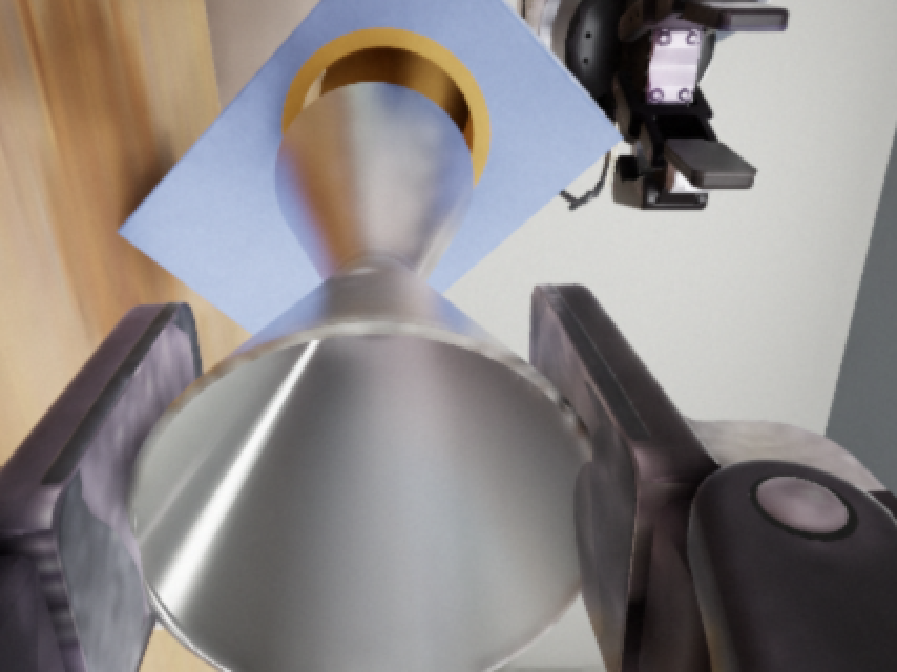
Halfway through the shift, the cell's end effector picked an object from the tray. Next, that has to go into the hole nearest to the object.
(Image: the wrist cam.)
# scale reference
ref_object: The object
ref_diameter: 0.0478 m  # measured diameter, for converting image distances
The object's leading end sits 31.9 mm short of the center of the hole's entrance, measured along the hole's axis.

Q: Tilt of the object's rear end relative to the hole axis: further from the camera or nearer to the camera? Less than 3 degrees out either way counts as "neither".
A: Nearer
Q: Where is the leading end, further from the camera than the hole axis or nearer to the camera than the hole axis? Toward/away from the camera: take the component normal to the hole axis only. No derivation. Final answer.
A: Further
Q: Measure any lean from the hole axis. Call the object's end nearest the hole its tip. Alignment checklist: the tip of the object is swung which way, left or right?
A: left
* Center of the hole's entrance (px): [386, 136]
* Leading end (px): [375, 183]
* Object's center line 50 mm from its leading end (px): [375, 259]
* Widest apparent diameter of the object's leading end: 199 px
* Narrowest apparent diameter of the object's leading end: 191 px
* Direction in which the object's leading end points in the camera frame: [-0.10, -0.38, 0.92]
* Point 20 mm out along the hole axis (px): [380, 159]
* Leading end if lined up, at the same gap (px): [376, 175]
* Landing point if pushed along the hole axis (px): [385, 143]
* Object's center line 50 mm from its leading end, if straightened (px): [350, 281]
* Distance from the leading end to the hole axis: 2.1 mm
